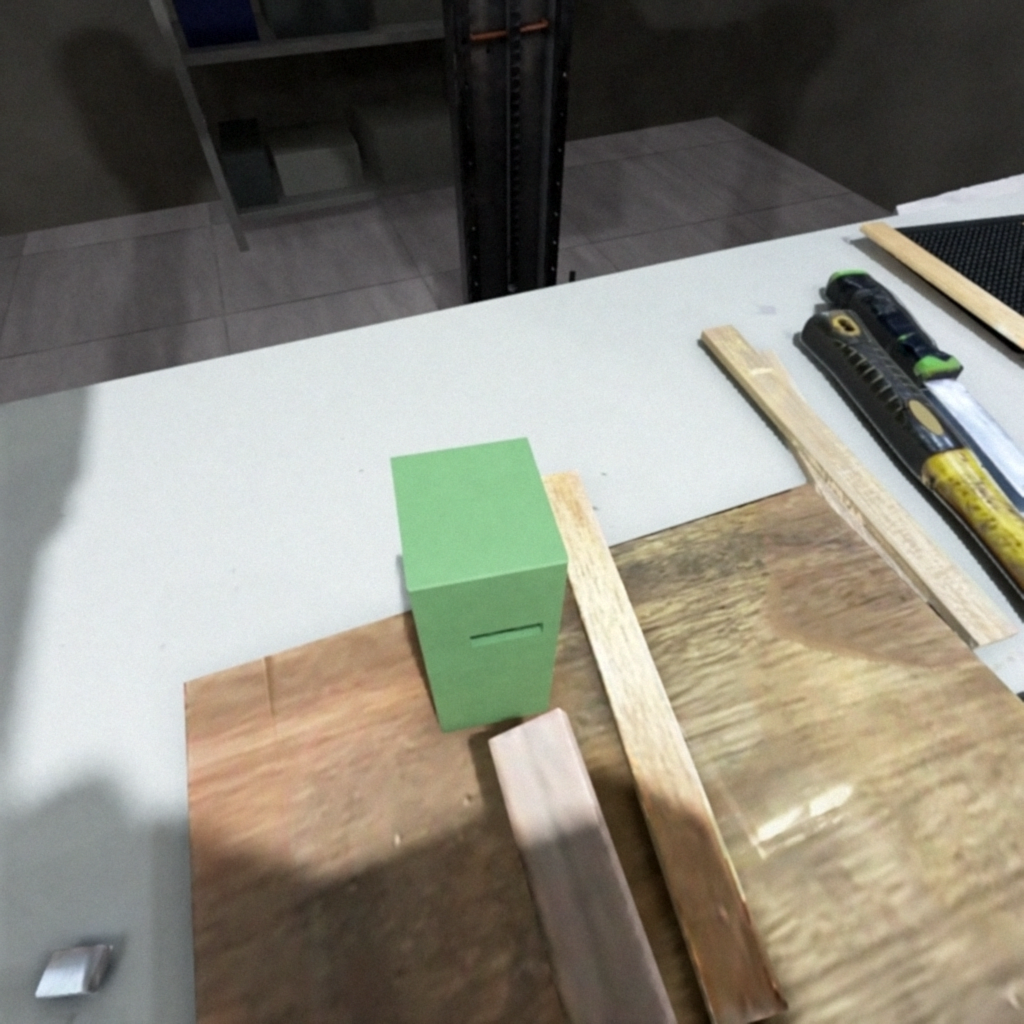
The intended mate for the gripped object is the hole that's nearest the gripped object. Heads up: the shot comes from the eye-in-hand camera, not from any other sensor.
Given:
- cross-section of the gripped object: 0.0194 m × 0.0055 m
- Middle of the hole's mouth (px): (507, 634)
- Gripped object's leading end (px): (526, 725)
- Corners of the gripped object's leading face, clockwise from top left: (486, 739), (558, 706), (566, 711), (496, 743)
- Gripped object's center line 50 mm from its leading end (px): (605, 977)
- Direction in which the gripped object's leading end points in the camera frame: [-0.29, -0.76, 0.59]
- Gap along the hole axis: 2.61 cm
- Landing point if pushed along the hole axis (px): (504, 630)

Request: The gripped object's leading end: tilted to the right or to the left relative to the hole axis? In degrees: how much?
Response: Left, 4 degrees

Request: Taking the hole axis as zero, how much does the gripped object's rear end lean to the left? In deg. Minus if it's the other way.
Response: -4

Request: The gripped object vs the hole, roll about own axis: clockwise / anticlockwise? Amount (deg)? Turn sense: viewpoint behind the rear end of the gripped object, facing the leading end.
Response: Anticlockwise, 25 degrees

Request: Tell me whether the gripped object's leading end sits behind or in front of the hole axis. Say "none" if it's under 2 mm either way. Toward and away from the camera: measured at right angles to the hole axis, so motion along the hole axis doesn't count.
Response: In front

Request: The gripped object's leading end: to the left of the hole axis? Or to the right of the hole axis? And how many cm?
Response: Left, 0.05 cm
